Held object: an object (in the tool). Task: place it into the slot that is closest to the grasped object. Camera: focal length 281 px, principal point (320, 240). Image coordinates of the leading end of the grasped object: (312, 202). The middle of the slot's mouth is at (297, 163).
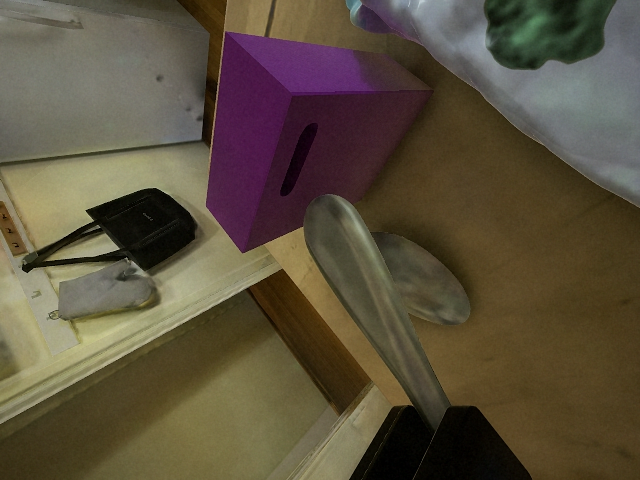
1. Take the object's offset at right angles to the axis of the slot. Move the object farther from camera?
No

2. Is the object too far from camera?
Yes

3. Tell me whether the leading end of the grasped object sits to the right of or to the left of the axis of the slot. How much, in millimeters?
left, 4.7 mm

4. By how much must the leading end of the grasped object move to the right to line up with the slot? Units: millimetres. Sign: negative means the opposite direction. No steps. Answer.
4.7

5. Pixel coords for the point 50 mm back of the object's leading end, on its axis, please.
(398, 349)

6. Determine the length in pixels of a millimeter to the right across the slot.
3.4

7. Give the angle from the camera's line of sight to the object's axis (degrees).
68.5°

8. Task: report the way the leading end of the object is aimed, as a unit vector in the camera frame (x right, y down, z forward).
[-0.48, -0.84, 0.24]

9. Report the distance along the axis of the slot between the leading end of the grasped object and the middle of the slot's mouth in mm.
8.5 mm

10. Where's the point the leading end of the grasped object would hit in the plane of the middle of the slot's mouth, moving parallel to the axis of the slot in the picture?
(295, 184)

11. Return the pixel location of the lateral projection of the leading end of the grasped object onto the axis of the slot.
(315, 182)

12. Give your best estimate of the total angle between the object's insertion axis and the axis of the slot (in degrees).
11.7°
